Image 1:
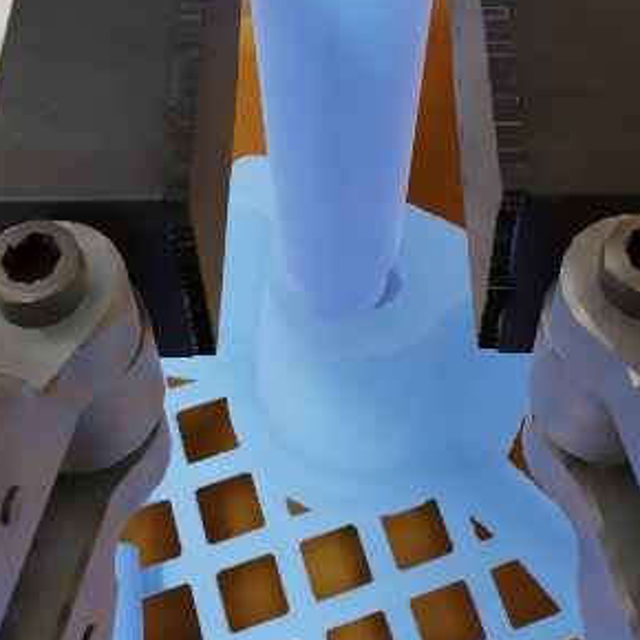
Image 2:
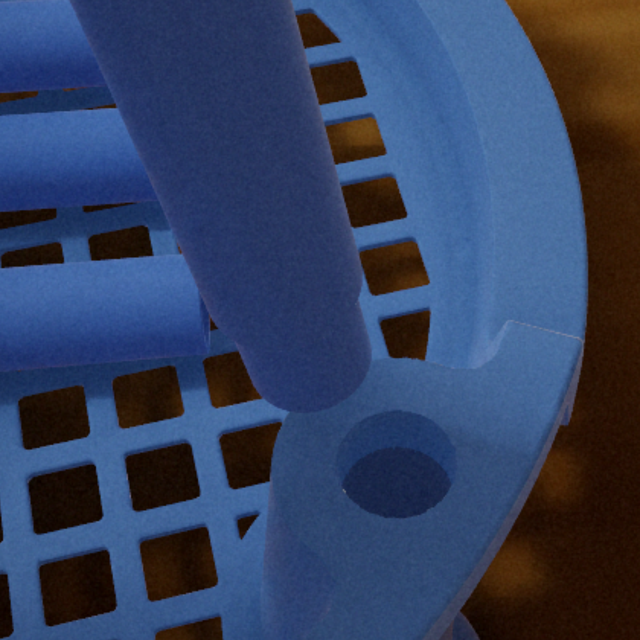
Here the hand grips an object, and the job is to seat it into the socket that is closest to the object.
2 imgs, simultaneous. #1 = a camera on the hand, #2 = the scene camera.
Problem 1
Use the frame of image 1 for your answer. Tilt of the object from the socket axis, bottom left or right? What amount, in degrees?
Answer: 1.1° left

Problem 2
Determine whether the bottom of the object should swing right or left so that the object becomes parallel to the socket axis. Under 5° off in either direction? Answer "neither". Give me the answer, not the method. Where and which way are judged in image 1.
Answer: neither

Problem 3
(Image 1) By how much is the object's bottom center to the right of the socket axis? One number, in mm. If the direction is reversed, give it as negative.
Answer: -4.4

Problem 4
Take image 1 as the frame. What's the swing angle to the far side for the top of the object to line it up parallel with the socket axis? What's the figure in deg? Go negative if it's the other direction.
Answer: 7.5

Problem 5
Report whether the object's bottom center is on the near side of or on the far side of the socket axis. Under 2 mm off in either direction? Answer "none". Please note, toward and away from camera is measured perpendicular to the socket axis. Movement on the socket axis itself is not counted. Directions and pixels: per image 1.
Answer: Near side
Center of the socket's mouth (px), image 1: [360, 268]
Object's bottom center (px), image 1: [338, 276]
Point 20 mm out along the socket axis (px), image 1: [360, 220]
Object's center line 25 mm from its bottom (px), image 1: [338, 226]
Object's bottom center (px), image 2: [311, 362]
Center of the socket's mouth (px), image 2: [396, 462]
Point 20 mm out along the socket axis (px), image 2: [397, 397]
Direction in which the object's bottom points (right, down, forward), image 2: [0.11, 0.55, 0.83]
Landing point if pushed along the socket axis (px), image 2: [318, 434]
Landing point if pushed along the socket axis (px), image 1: [340, 326]
